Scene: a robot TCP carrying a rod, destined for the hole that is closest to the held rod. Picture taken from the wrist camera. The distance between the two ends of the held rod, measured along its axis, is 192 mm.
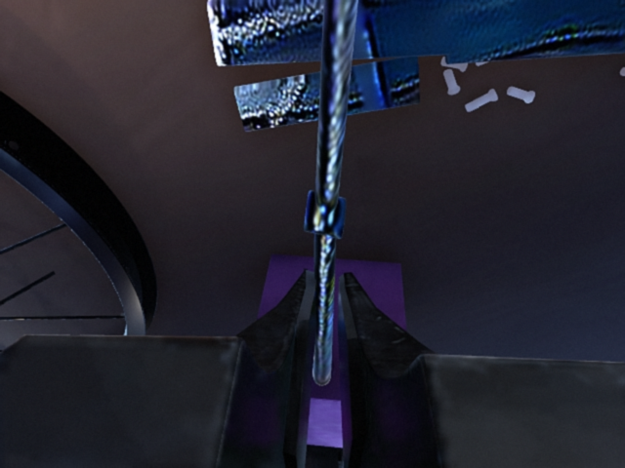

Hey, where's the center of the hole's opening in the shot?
(322, 368)
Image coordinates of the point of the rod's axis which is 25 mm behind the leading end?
(324, 344)
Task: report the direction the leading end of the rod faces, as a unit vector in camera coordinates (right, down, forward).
[-0.02, 0.73, 0.69]
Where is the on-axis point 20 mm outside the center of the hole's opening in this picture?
(324, 344)
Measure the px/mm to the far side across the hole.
2.0
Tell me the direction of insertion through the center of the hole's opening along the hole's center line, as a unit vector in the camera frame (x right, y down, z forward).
[-0.01, 0.73, 0.68]
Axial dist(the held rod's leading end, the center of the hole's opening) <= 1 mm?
no
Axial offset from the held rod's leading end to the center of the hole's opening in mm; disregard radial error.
5.5 mm
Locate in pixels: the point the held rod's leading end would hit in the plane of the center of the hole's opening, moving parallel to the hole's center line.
(321, 382)
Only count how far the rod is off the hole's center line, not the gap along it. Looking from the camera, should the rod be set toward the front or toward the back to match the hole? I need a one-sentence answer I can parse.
It should be set toward the back.
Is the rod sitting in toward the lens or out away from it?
in
